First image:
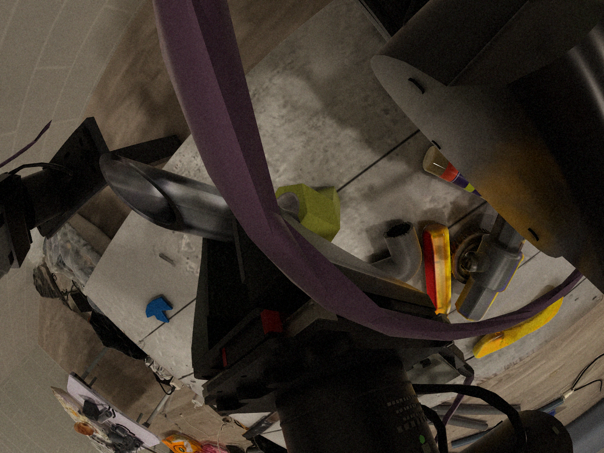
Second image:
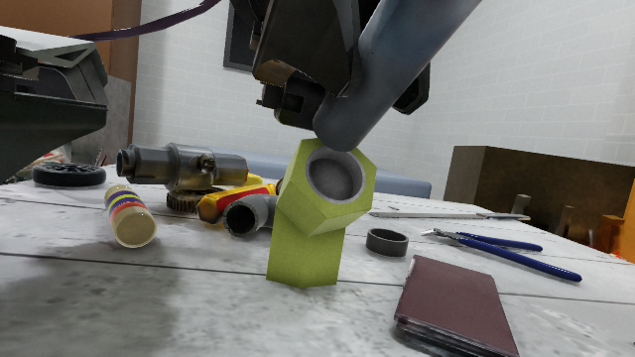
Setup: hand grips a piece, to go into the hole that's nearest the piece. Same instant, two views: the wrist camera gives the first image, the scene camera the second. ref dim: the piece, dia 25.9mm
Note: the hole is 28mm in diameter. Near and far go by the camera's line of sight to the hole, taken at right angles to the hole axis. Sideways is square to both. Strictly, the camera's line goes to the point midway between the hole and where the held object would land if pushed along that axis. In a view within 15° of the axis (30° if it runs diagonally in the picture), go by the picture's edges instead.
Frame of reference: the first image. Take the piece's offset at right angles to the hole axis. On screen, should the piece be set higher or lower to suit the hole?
higher

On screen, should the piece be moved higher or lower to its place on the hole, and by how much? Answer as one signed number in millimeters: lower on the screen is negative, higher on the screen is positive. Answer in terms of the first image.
+9.8 mm

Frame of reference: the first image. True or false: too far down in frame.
True

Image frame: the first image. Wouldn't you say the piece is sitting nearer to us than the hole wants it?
Yes

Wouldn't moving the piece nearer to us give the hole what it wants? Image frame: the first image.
No

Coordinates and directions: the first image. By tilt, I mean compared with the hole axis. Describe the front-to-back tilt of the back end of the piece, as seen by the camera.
Leaning toward the camera

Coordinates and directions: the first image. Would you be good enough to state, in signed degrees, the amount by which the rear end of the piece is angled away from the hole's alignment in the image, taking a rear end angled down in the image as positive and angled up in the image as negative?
+6°
